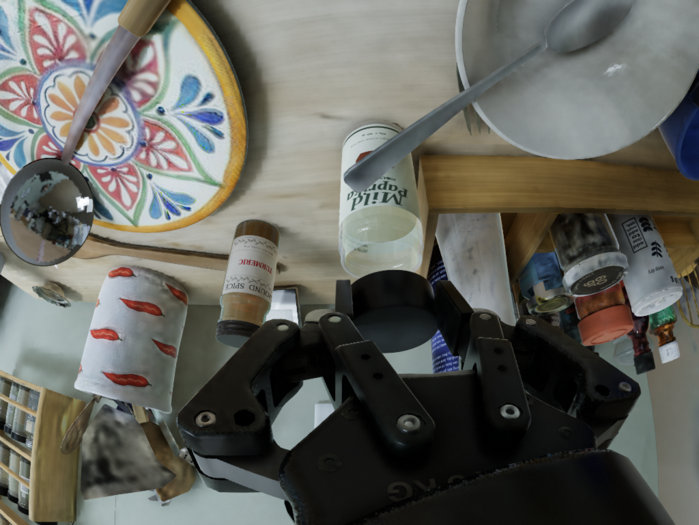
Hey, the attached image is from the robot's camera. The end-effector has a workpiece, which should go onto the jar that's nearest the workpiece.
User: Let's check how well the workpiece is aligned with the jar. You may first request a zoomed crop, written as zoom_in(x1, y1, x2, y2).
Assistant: zoom_in(290, 210, 460, 380)
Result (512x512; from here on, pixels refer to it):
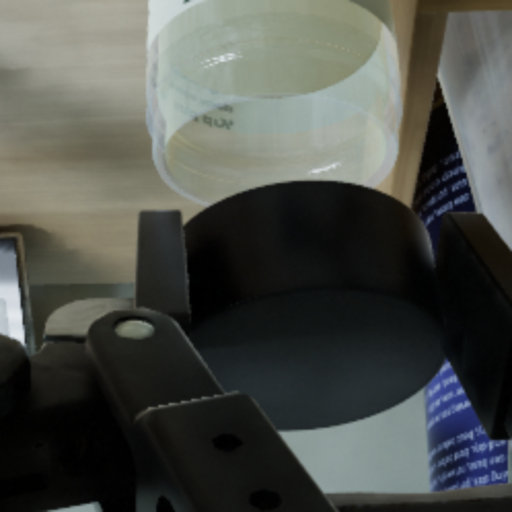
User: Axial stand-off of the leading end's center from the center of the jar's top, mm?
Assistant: 16 mm
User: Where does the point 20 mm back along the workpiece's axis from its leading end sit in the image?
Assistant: x=307, y=363
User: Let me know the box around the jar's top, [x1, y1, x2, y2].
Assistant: [152, 91, 400, 216]
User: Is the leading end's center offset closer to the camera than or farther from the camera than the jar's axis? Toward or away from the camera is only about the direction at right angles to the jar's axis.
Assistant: farther
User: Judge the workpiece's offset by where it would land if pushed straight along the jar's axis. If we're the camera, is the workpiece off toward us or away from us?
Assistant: away from us
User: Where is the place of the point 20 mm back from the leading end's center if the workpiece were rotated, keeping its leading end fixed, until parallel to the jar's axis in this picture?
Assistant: x=300, y=373
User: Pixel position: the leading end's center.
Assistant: x=296, y=267
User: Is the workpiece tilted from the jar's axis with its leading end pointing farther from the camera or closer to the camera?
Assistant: farther
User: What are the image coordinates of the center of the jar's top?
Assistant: x=276, y=160
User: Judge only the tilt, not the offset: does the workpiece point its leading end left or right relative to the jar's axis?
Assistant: left
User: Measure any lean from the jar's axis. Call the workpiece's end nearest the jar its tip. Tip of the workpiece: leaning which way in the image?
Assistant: Left
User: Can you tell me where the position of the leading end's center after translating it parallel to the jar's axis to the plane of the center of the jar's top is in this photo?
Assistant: x=293, y=191
